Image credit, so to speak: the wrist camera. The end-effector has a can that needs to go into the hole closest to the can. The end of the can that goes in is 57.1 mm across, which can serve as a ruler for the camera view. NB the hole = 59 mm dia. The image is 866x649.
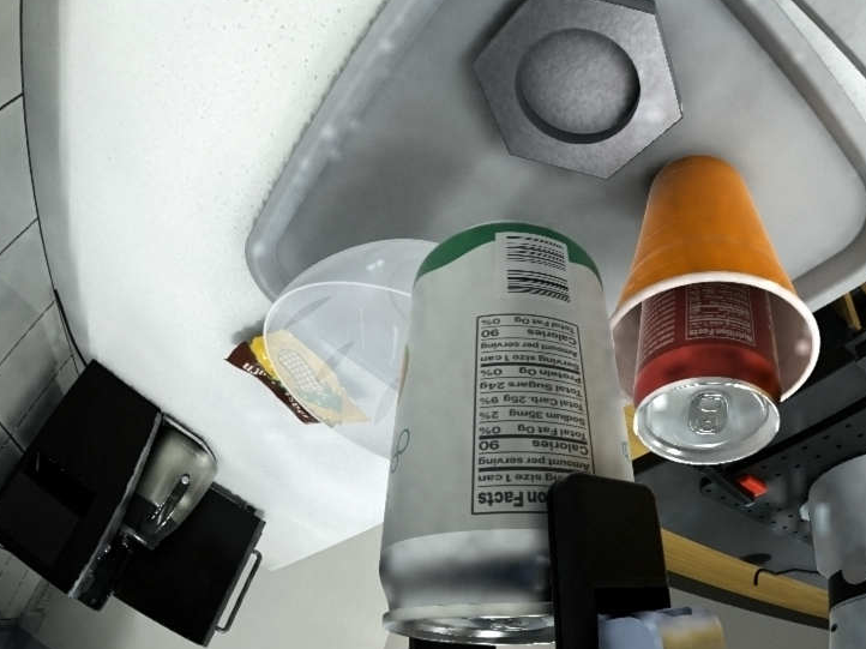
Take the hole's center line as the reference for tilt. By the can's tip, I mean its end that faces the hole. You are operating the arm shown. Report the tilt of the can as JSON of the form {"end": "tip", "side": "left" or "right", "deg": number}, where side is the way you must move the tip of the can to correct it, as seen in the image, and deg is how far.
{"end": "tip", "side": "right", "deg": 14.3}

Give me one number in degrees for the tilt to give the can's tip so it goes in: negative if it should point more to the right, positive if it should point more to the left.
-14.3°

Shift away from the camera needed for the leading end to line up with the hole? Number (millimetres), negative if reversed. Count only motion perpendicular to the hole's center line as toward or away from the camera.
-18

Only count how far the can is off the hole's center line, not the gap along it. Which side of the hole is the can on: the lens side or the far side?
the far side

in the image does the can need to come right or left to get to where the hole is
right

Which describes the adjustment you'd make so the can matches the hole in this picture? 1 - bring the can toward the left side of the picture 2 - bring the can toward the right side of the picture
2

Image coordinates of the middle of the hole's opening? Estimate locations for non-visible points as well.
(576, 88)

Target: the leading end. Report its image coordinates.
(507, 275)

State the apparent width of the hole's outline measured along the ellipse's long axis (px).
127 px

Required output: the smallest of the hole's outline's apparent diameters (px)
114 px

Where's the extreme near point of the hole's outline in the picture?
(595, 31)

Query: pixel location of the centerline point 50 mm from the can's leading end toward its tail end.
(509, 416)

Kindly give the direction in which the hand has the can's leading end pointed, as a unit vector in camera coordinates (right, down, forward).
[0.00, -0.68, 0.73]

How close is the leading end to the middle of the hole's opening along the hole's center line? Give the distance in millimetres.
114 mm

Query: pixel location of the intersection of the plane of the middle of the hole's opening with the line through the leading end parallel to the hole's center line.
(561, 119)

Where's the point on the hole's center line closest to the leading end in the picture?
(528, 236)
